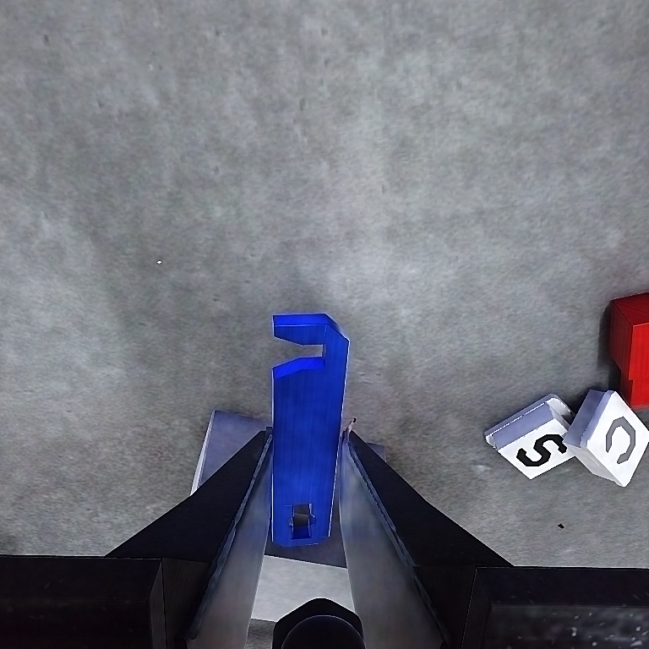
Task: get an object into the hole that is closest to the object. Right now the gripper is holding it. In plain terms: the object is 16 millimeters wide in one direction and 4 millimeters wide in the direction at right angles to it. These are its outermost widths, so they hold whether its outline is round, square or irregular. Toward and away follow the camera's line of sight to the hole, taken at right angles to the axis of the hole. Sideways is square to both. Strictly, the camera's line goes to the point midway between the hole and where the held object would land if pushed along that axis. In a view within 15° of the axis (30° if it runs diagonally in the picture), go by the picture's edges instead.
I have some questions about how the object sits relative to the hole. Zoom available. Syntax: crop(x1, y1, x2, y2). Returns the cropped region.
crop(160, 339, 470, 649)
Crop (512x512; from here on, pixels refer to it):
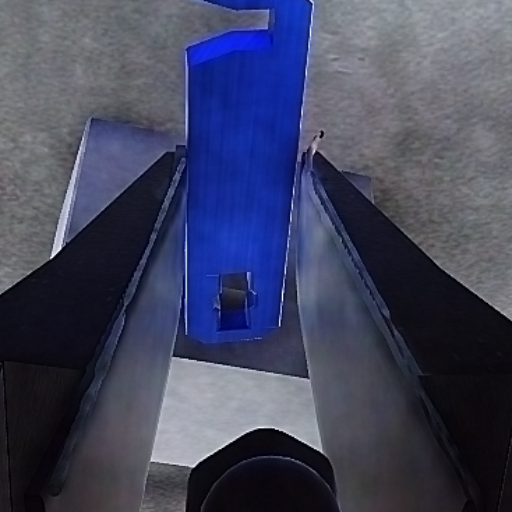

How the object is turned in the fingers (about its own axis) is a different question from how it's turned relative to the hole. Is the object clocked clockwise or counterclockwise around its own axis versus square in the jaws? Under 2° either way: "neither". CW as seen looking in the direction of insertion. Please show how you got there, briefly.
Across its leading end, its midline runs from (194, 335) to (268, 328)
Square in the fingers, that would run from (194, 331) to (269, 332)
So it's rolled about 7° counterclockwise
Final answer: counterclockwise

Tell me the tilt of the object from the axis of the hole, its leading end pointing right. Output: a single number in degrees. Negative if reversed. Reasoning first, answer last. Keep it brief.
Leading end at (231, 331)
50 mm back along its center line: (243, 123)
If it were straight, that would be at (331, 137)
The difference has a component of 84.8 px left
At about 7.05 px/mm, that's 84.8 / 7.05 = 12.0 mm
Its tail end leans asin(12.0 / 50) = 14° that way, so its leading end points right
Final answer: +14

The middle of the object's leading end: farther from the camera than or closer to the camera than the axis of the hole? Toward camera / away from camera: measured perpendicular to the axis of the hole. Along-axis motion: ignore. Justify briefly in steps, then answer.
Leading end at (231, 331), hole at (225, 301)
Gap along the axis ≈ 6.3 mm
Pushed straight in, it lands at (221, 351)
Its miss has a component of 45.9 px closer to the camera
Scale that way ≈ 4.74 px/mm
Offset = 45.9 / 4.74 = 9.7 mm
Final answer: closer

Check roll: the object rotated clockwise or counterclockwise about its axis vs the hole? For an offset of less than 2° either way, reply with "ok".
counterclockwise

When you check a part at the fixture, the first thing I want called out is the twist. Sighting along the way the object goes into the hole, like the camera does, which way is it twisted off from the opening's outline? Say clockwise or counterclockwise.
counterclockwise

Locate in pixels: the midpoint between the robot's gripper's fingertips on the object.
(241, 183)

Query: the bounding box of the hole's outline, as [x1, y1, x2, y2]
[178, 279, 271, 322]

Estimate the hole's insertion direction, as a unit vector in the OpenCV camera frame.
[-0.31, 0.77, 0.56]

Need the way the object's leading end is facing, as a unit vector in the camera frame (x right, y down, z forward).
[-0.06, 0.82, 0.58]

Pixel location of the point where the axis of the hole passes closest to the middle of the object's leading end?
(235, 281)
